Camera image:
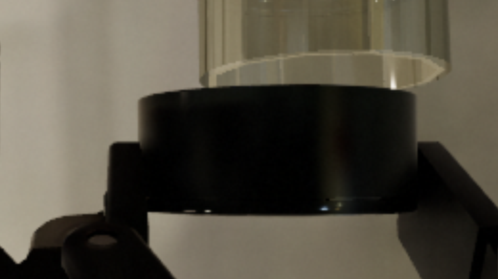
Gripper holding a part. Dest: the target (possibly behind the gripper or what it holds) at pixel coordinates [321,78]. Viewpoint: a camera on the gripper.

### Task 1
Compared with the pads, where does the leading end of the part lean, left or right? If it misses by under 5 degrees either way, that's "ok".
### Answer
ok
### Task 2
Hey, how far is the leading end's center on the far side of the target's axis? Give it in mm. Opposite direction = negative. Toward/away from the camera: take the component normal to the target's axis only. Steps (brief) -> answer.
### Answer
Leading end at (273, 99), target at (321, 78)
Gap along the axis ≈ 5.5 mm
Pushed straight on, it lands at (273, 72)
Its miss has a component of 8.7 px to the near side
Scale that way ≈ 0.98 px/mm
Offset = 8.7 / 0.98 = 8.9 mm
So: -8.9
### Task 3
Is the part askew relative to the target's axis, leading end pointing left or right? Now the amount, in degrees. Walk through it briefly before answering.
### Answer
Leading end at (273, 99)
20 mm back along its center line: (274, 200)
If it were straight, that would be at (276, 199)
The difference has a component of 2.1 px left
At about 5.13 px/mm, that's 2.1 / 5.13 = 0.4 mm
Its rear end leans asin(0.4 / 20) = 1° that way, so its leading end points right
So: 1 degree right
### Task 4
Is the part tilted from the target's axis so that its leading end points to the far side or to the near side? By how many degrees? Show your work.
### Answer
If it were straight, the part would be seen about 80° from end-on
It's seen about 85° from end-on
Its rear end leans 85 - 80 = 5° to the far side, so its leading end points to the near side
So: 5 degrees to the near side
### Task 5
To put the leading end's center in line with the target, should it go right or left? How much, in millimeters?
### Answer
9.7 mm right
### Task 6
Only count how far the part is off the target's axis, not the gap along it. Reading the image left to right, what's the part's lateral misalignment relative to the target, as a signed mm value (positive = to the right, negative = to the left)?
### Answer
-9.7 mm
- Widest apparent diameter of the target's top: 238 px
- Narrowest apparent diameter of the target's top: 45 px
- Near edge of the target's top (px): (324, 52)
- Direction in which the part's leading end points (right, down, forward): [0.00, -1.00, 0.02]
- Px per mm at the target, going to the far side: 0.9
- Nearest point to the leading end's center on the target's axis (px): (322, 105)
